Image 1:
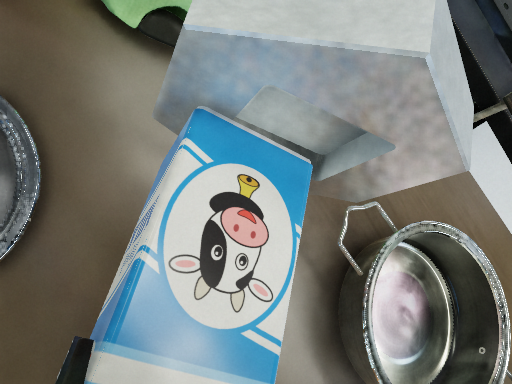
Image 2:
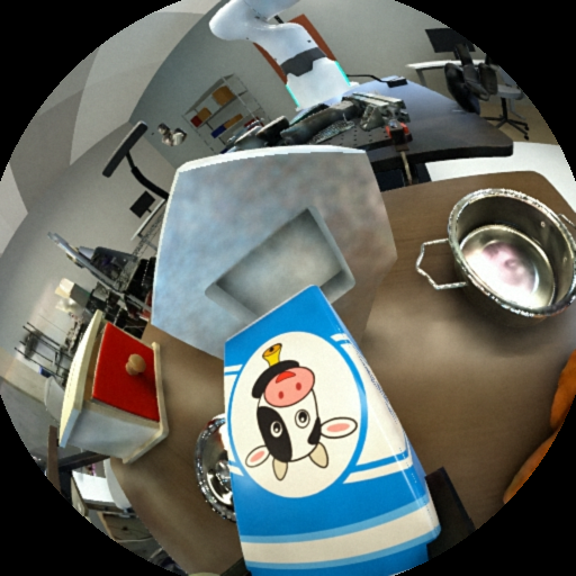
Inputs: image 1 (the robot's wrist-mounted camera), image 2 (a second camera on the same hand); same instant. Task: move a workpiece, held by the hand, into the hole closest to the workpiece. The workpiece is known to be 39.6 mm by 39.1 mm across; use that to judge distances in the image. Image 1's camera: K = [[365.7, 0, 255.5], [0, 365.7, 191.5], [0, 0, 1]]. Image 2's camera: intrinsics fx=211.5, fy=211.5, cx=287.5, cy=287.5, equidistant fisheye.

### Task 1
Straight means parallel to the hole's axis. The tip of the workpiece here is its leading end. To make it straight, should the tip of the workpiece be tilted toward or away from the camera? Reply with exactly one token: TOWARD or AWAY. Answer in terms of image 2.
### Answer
TOWARD
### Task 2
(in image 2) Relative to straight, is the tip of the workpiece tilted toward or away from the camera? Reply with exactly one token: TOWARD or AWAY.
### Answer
AWAY
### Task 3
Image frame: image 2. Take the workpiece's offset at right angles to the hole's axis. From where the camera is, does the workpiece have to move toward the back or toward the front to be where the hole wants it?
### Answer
front
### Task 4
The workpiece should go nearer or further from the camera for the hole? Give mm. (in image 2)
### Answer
Nearer, 22 mm.
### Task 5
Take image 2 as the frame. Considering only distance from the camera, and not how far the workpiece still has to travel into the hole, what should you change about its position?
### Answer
Move it closer to the camera
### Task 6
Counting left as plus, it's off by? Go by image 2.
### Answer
7 mm
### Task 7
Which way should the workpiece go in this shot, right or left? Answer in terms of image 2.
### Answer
It should go right.
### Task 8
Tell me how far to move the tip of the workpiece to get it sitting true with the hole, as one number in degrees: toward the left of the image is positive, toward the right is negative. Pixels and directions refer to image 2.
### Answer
5°
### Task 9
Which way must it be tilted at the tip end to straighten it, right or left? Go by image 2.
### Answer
left
